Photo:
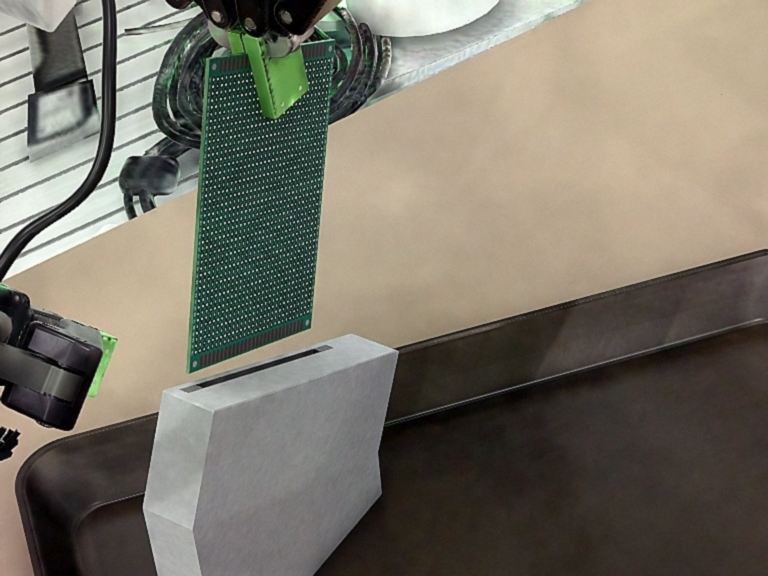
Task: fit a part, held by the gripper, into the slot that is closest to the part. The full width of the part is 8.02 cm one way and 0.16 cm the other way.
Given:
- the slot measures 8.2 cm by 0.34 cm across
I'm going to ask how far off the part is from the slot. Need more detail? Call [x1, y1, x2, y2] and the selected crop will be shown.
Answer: [80, 70, 430, 420]
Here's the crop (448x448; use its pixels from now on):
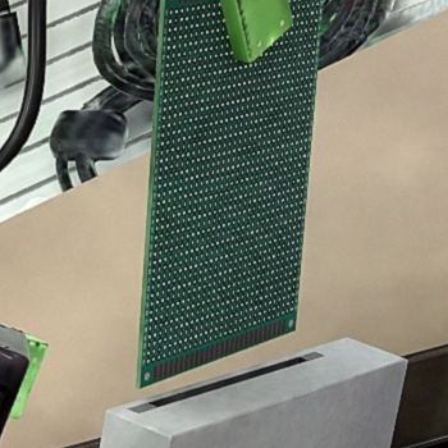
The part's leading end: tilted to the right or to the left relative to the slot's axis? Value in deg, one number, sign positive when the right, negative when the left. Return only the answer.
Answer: 5.8
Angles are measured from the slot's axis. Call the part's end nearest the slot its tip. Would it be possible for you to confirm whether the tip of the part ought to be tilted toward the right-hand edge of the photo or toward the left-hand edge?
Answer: It ought to be tilted toward the left-hand edge.
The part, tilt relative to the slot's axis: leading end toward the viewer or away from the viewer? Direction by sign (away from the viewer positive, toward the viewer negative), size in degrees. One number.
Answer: 1.2
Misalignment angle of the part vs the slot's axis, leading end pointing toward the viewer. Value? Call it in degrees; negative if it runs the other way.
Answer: -1.2
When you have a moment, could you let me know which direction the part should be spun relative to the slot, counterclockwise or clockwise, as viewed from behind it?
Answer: Counterclockwise
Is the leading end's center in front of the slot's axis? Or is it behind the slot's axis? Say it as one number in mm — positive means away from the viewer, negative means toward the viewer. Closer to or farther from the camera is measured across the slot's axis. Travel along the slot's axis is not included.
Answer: 4
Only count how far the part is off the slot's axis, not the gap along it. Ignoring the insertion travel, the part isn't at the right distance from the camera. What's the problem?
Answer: It's too far from the camera.
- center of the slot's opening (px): [232, 380]
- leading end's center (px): [219, 358]
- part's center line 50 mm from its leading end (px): [230, 202]
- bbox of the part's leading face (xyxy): [135, 329, 295, 389]
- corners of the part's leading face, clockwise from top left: [135, 388], [291, 329], [295, 330], [139, 389]
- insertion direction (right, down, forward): [-0.19, 0.94, 0.27]
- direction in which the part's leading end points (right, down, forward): [-0.09, 0.95, 0.29]
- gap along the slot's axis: 5 mm
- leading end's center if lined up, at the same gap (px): [235, 365]
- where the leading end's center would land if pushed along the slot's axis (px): [216, 373]
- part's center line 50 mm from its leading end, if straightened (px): [247, 203]
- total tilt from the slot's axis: 5.9°
